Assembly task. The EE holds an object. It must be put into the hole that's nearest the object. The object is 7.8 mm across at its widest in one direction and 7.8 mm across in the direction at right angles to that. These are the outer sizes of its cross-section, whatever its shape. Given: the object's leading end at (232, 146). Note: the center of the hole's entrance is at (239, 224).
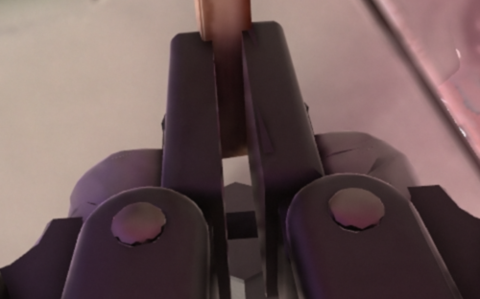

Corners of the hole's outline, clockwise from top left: (217, 213), (258, 210), (262, 237), (218, 240)
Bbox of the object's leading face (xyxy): [207, 133, 258, 161]
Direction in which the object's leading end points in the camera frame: [0.08, 0.88, 0.47]
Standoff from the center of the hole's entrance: 22.2 mm
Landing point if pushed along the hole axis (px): (239, 244)

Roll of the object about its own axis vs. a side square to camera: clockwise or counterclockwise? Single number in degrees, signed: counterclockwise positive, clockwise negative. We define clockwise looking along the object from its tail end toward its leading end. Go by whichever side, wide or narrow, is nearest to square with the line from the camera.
8

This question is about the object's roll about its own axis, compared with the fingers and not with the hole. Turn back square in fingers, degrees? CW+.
+7°

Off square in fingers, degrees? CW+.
-7°

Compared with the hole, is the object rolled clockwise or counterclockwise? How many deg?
Counterclockwise, 7 degrees

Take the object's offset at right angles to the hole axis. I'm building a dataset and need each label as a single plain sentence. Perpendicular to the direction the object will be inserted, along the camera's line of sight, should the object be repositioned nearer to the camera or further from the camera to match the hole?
It should be repositioned further from the camera.

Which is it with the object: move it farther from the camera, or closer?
Move it farther from the camera, 5.9 mm.
